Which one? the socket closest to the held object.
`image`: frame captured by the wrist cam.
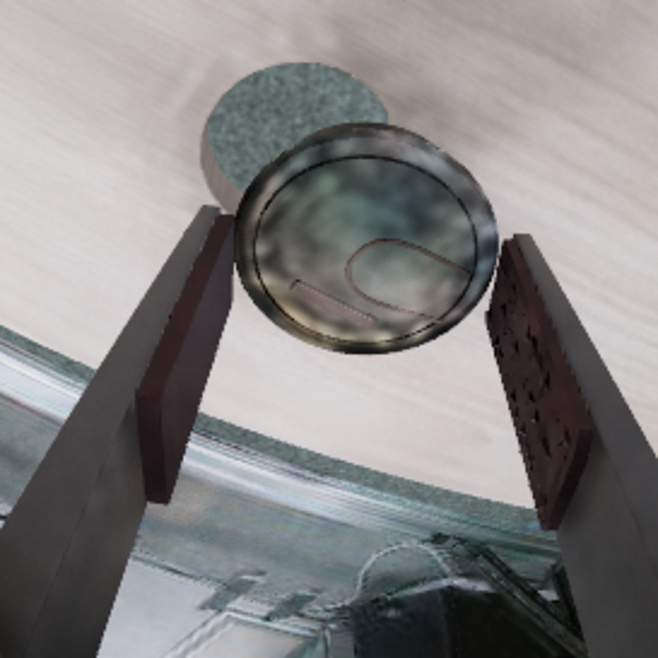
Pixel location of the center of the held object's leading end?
(364, 219)

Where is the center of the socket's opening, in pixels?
(300, 157)

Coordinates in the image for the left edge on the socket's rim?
(201, 169)

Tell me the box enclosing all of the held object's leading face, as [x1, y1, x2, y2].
[259, 121, 470, 303]

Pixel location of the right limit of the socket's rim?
(399, 145)

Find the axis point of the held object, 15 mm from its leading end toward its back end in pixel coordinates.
(363, 260)

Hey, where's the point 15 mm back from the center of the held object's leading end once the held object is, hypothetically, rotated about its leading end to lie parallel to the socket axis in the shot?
(373, 260)

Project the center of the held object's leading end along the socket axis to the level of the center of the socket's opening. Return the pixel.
(354, 169)

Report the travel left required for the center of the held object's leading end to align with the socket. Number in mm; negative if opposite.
+12

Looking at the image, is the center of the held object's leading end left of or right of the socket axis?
right

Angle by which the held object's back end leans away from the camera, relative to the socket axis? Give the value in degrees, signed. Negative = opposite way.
-1

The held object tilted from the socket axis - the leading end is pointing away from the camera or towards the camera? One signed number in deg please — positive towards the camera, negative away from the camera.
-1

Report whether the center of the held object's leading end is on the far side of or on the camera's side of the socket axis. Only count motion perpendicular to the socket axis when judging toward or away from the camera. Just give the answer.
far side

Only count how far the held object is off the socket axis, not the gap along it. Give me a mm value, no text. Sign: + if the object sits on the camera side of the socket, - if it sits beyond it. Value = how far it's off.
-5

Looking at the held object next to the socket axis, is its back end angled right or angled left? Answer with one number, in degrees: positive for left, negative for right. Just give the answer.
+7
